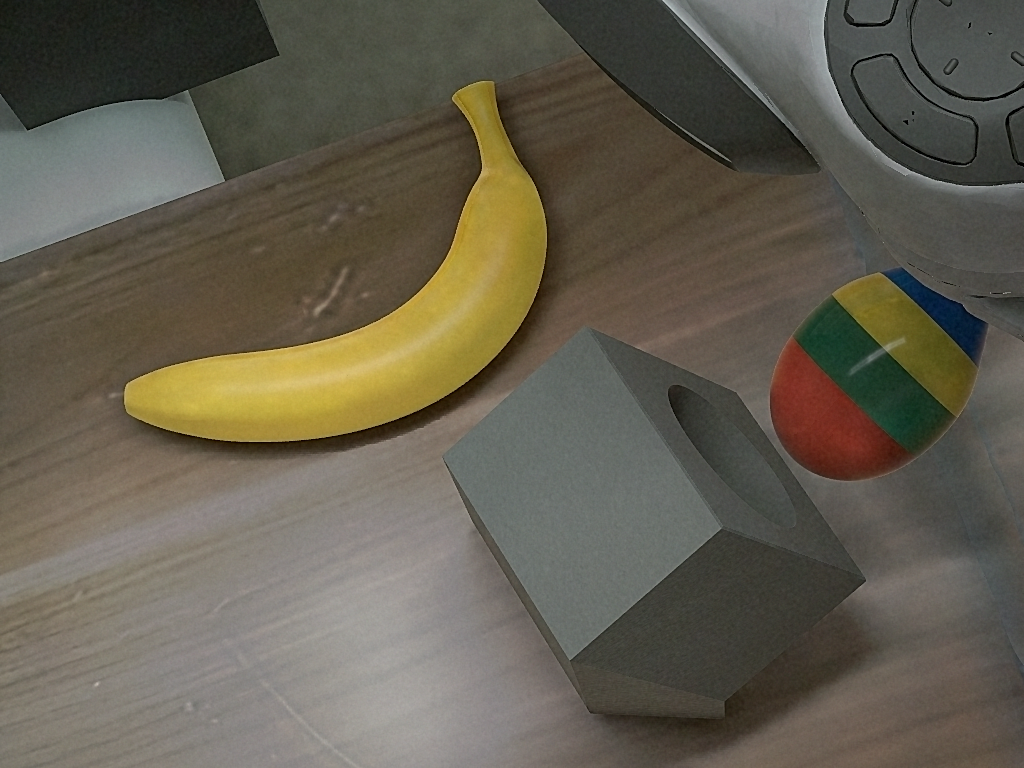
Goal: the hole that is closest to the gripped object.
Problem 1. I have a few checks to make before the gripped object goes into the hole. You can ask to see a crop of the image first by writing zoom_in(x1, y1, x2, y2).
zoom_in(530, 250, 990, 710)
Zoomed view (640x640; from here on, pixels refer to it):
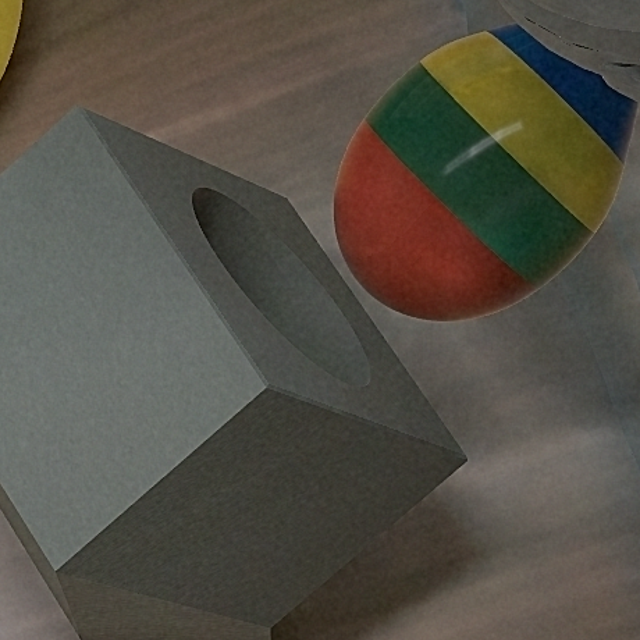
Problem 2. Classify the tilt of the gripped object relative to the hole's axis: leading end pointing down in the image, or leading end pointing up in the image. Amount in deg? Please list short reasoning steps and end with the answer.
Leading end at [366, 291]
50 mm back along its center line: [520, 132]
If it were straight, that would be at [530, 147]
The difference has a component of 18.1 px up in the image
At about 4.47 px/mm, that's 18.1 / 4.47 = 4.0 mm
Its back end leans asin(4.0 / 50) = 5° that way, so its leading end points down in the image
So: down, 5 degrees
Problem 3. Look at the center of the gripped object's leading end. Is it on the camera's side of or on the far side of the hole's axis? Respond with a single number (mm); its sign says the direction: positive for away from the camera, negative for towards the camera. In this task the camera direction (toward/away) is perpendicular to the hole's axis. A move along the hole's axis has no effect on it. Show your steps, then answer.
Leading end at [366, 291], hole at [281, 286]
Gap along the axis ≈ 13.8 mm
Pushed straight in, it lands at [321, 329]
Its miss has a component of 1.3 px away from the camera
Scale that way ≈ 1.09 px/mm
Offset = 1.3 / 1.09 = 1.2 mm
So: 1.2
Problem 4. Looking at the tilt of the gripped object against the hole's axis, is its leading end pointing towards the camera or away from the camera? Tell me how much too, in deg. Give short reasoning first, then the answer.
If it were straight, the gripped object would be seen about 76° from end-on
It's seen about 87° from end-on
Its back end leans 87 - 76 = 11° away from the camera, so its leading end points towards the camera
So: towards, 11 degrees
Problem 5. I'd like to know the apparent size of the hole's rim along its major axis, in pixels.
259 px
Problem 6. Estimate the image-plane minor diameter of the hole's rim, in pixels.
64 px
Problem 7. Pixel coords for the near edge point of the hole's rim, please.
[256, 307]
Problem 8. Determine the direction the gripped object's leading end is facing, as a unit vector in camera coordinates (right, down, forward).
[-0.69, 0.72, 0.09]
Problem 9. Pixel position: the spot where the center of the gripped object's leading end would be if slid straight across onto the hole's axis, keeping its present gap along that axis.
[326, 247]
